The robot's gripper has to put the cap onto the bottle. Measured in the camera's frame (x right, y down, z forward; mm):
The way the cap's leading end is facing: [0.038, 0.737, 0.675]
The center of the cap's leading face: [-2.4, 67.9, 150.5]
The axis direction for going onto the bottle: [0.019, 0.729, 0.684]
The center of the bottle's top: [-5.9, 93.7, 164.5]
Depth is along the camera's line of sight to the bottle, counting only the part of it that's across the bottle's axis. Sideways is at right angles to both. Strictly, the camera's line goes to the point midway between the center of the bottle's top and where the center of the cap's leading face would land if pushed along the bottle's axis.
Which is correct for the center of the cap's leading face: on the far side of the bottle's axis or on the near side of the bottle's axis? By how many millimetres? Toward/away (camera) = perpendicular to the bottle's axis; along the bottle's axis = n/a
Far side, 7 mm
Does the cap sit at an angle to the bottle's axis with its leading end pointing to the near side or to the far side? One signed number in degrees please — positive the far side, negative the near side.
-1
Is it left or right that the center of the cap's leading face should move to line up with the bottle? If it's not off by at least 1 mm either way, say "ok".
Left
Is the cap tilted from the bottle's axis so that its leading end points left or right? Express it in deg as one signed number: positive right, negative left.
1
